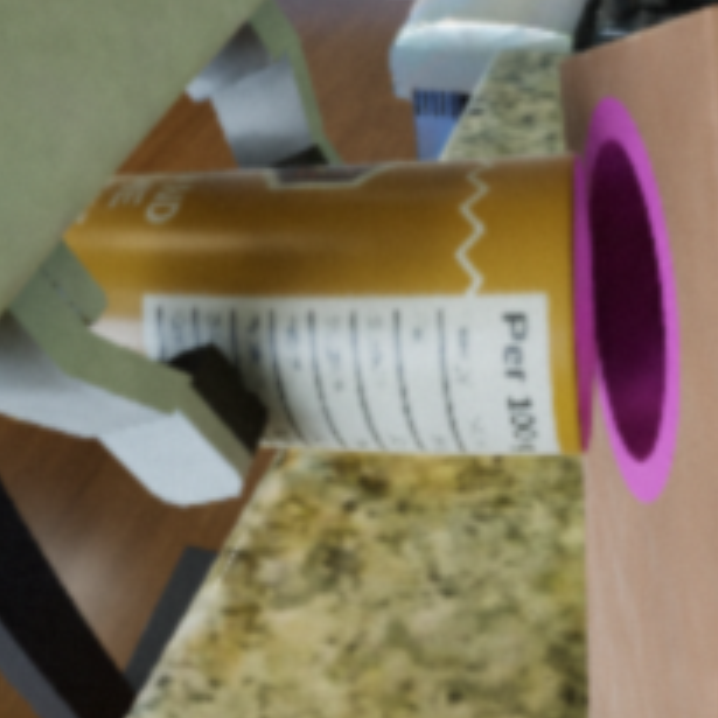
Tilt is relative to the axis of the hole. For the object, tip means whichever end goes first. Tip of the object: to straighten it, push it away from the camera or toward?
Away

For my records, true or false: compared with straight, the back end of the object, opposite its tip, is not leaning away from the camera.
False

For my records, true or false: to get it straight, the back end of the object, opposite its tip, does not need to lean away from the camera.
True

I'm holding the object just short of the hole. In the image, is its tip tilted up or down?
Down
